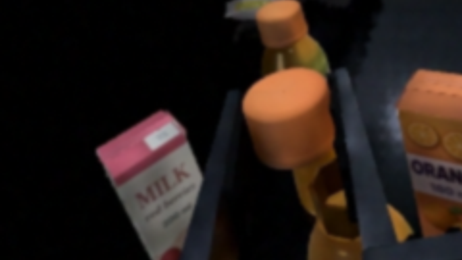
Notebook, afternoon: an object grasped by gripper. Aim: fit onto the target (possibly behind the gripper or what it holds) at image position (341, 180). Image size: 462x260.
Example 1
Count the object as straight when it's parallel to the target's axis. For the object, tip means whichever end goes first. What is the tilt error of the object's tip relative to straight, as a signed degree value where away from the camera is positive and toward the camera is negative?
-2.8°
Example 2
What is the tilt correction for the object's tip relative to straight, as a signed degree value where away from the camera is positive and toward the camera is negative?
+2.8°
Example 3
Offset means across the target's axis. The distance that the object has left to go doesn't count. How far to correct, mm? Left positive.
-11 mm
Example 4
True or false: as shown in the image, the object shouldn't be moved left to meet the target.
True
